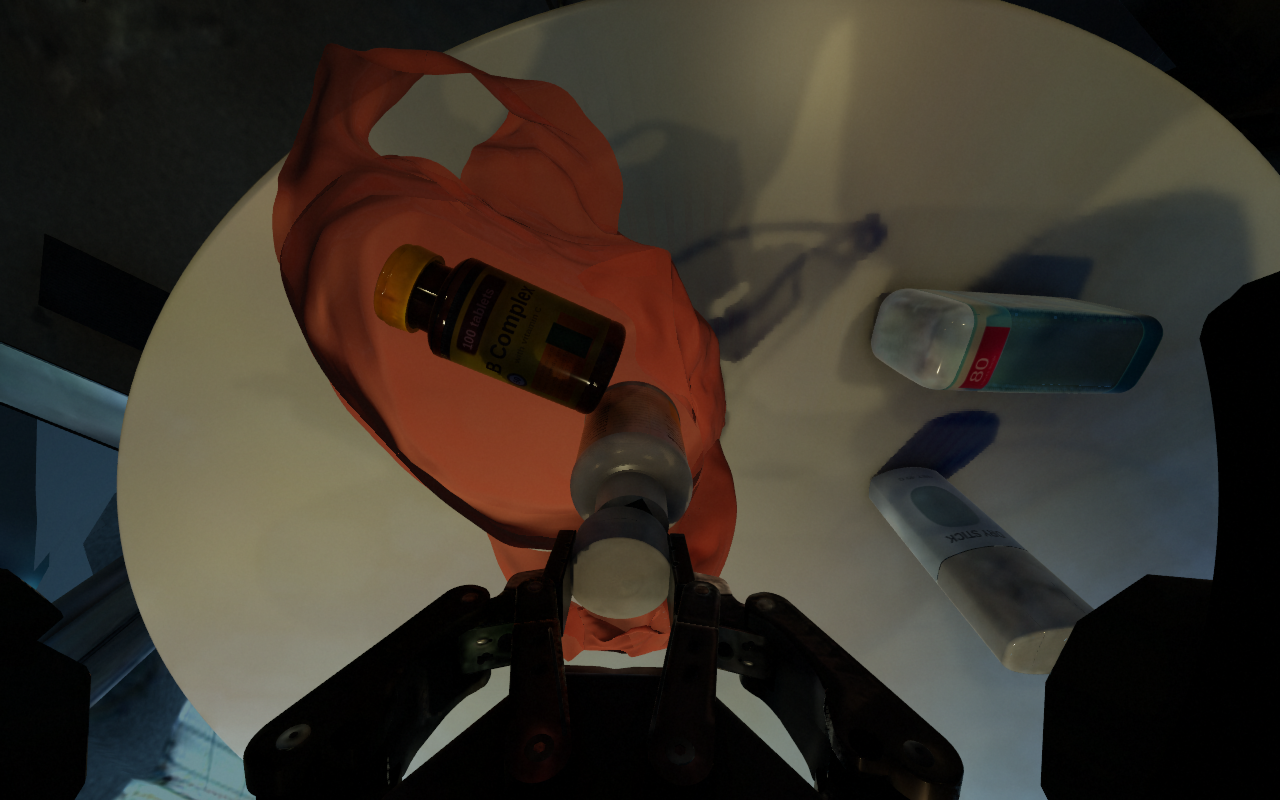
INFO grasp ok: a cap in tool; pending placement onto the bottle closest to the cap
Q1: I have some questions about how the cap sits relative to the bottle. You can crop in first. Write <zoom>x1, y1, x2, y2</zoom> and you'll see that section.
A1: <zoom>560, 430, 720, 590</zoom>
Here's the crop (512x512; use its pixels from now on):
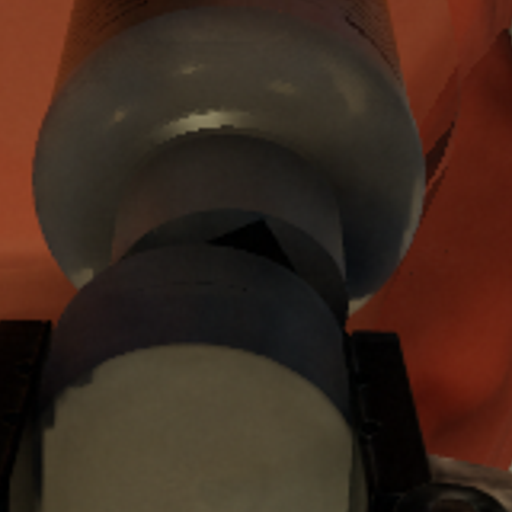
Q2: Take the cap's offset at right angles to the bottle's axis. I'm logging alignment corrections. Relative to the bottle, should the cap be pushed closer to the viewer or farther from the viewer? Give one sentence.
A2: It should be pushed closer to the viewer.
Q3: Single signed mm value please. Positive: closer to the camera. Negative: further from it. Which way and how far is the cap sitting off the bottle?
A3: -7.4
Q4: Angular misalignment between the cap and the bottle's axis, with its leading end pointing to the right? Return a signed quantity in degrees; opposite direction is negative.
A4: 1
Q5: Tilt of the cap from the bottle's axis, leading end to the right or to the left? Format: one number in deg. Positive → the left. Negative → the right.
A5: -1
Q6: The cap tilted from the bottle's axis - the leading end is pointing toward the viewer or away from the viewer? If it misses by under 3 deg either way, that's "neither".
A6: neither
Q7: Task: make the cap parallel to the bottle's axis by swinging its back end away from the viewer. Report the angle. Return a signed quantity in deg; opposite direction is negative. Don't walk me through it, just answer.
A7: 2
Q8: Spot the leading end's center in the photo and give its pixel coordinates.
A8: (198, 368)
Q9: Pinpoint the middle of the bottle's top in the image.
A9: (227, 309)
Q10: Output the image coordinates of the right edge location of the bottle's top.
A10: (349, 310)
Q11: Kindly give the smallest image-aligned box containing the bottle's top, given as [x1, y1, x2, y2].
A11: [105, 209, 348, 402]
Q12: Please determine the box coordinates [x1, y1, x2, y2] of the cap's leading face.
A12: [49, 245, 346, 483]
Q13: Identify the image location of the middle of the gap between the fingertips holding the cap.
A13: (195, 393)
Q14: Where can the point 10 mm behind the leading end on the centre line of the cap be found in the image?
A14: (195, 425)
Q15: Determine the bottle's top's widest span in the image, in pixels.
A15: 244
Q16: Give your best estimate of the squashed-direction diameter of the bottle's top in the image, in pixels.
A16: 191
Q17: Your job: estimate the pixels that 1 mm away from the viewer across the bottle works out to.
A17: 6.2
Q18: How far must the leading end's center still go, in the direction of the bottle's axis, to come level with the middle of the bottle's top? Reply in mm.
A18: 2.7 mm
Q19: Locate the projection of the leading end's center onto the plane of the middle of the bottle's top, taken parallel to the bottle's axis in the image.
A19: (198, 354)
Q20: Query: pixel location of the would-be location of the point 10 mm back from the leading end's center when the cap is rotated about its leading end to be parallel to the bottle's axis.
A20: (196, 427)
